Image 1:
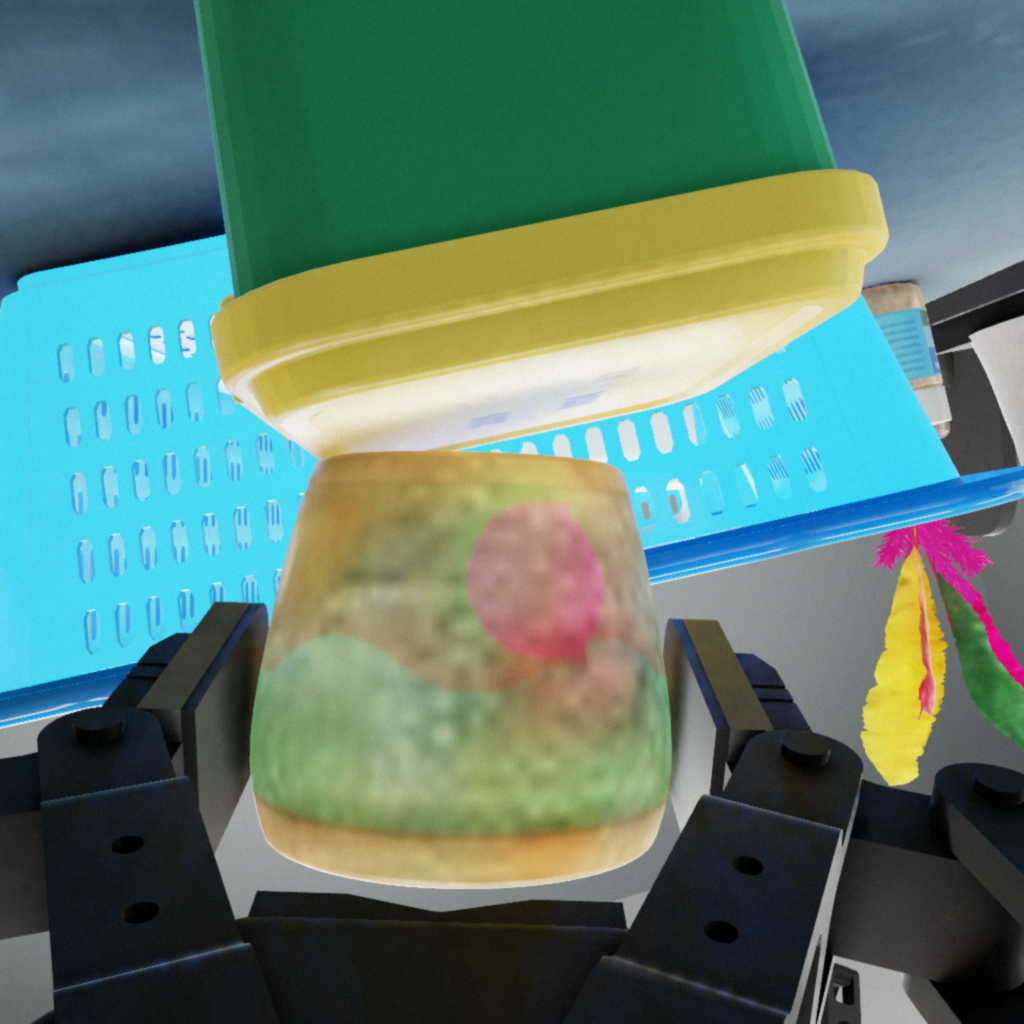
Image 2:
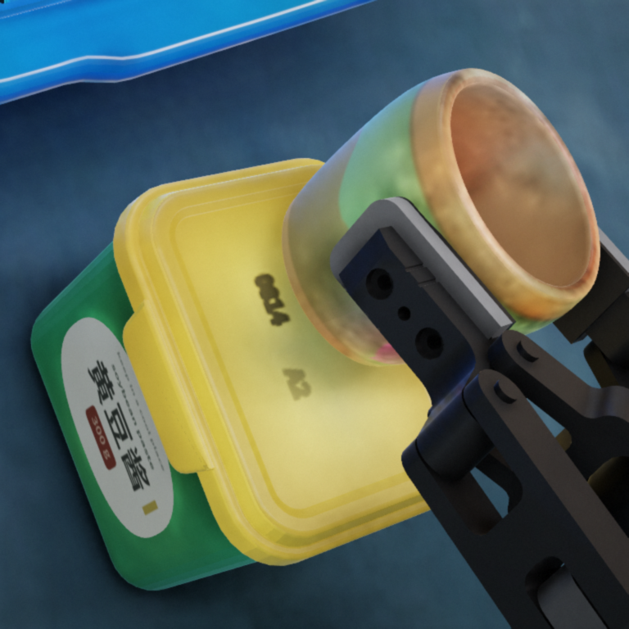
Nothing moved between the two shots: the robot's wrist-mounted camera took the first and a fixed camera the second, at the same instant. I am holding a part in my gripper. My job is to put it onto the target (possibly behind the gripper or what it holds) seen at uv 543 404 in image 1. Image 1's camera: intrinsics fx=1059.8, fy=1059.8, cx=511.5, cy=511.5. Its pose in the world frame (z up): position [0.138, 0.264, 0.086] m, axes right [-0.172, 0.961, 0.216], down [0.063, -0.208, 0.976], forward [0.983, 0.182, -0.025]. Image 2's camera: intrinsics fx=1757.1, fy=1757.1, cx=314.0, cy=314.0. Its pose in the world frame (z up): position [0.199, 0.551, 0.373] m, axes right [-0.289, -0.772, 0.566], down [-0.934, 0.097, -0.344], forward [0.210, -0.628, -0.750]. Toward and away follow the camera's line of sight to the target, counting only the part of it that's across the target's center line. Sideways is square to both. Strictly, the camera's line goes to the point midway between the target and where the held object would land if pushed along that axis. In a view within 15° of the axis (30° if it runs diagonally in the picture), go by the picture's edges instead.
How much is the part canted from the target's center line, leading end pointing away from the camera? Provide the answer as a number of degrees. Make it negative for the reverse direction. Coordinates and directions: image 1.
1
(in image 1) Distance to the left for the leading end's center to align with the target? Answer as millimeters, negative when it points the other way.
-12.0
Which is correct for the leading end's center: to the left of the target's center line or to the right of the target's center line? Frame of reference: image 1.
Left
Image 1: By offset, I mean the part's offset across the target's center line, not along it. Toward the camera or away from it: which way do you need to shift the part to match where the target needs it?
Toward
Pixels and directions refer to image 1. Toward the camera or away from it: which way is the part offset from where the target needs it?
Away
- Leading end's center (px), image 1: [469, 464]
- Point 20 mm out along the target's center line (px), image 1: [575, 547]
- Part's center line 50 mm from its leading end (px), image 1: [461, 809]
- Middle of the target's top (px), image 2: [315, 340]
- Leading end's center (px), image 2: [345, 279]
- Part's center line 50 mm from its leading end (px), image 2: [514, 187]
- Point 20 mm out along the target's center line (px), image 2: [366, 310]
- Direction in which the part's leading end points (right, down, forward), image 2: [-0.72, 0.39, 0.57]
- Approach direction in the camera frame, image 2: [-0.57, 0.34, 0.75]
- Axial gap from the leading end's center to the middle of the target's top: 5.0 mm
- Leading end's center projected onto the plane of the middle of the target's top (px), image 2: [333, 287]
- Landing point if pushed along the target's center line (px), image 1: [462, 430]
